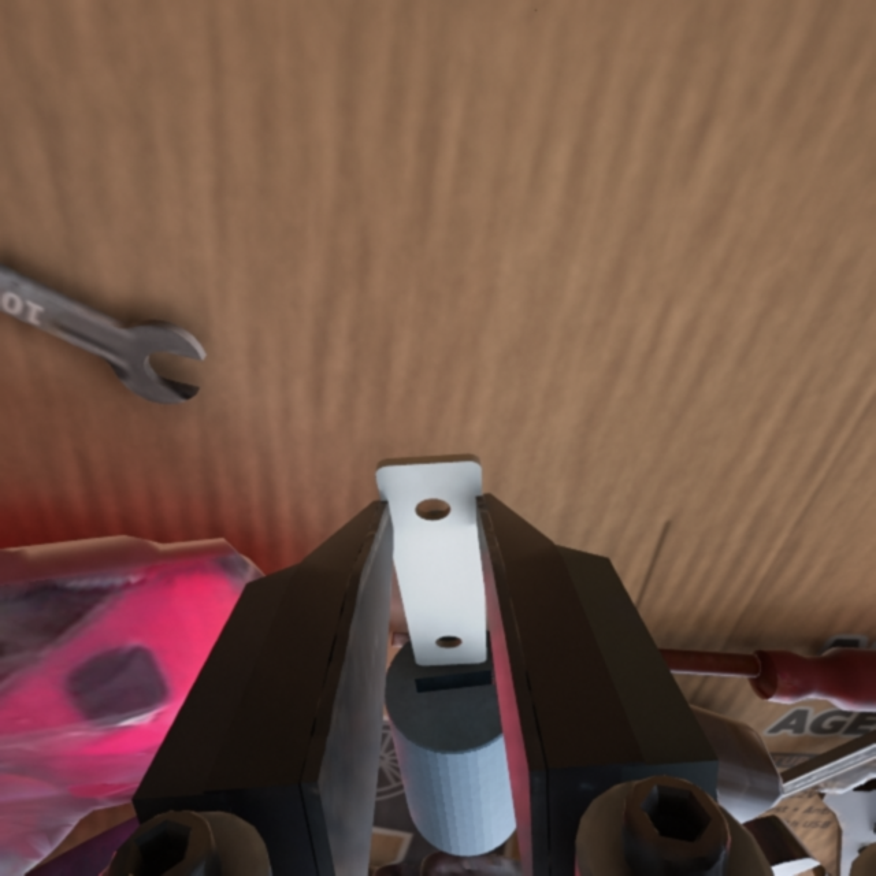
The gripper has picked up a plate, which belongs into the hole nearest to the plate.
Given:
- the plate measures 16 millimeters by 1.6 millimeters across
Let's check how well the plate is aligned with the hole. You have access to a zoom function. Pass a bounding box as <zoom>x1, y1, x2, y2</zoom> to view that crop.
<zoom>270, 430, 620, 780</zoom>
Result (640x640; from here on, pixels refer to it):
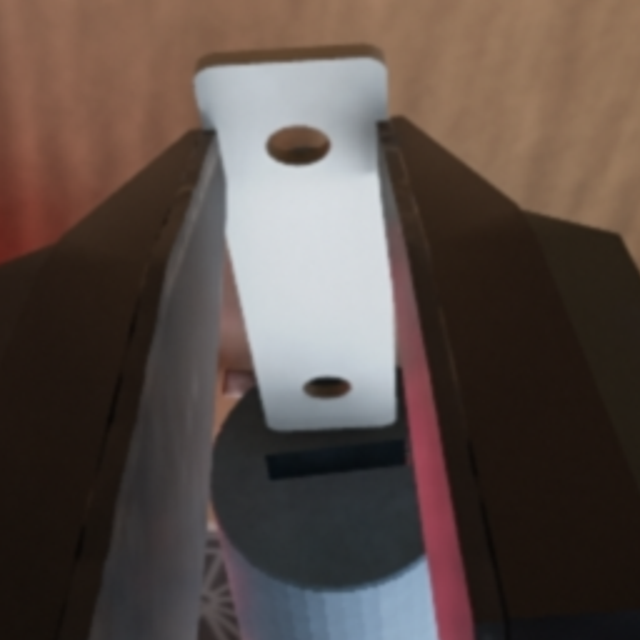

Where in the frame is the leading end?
(331, 422)

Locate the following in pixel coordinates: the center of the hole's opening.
(336, 459)

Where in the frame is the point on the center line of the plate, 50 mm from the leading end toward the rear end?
(303, 186)

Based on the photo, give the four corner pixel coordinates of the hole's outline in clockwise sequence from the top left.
(265, 455), (405, 438), (410, 464), (266, 481)

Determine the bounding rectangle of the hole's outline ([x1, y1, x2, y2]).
[265, 438, 410, 481]

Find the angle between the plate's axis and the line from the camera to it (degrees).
24.6 deg

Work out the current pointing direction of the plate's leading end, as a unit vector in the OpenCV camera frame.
[0.07, 0.70, 0.71]

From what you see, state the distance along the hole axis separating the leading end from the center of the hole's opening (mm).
4.0 mm

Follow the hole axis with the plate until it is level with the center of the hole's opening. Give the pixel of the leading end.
(333, 441)

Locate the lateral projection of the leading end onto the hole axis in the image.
(334, 440)

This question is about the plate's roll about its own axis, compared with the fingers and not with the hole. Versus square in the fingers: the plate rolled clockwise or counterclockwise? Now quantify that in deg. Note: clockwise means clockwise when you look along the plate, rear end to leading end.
clockwise, 1.2 deg

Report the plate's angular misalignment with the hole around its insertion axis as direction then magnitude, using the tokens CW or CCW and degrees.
CW 4.0

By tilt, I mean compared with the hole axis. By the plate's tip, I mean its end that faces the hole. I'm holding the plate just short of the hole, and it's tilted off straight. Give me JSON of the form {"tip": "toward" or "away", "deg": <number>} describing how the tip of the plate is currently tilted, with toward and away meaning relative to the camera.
{"tip": "away", "deg": 10.5}

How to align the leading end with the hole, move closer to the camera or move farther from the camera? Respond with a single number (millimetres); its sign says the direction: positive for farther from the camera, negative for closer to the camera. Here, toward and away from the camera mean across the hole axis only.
-2.7

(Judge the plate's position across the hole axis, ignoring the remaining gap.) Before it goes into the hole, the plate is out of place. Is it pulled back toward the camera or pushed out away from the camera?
Pushed out
